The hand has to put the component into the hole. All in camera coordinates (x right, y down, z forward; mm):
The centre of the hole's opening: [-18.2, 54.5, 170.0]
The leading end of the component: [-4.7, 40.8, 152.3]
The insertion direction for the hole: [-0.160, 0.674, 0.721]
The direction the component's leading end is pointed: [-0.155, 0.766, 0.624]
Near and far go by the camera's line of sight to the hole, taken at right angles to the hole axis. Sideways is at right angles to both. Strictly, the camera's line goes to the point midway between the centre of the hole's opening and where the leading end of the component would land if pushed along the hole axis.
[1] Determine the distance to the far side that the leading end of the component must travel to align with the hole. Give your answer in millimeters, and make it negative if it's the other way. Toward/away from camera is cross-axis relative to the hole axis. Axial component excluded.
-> +0.4
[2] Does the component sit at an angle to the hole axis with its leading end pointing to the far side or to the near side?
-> near side
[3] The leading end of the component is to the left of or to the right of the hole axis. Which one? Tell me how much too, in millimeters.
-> right, 10.0 mm
